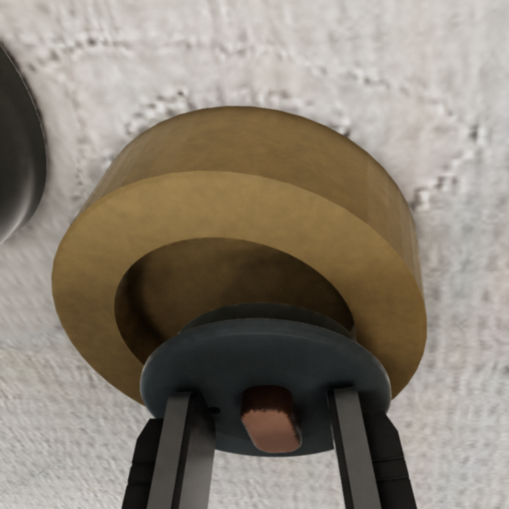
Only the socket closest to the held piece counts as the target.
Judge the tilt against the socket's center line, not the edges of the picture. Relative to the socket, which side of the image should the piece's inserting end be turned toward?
Right

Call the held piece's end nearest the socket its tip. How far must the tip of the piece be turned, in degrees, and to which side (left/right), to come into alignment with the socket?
6 degrees, right

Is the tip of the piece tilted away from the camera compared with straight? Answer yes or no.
no

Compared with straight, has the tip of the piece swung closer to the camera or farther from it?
closer

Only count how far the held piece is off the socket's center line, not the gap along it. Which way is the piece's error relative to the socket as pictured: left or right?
Right
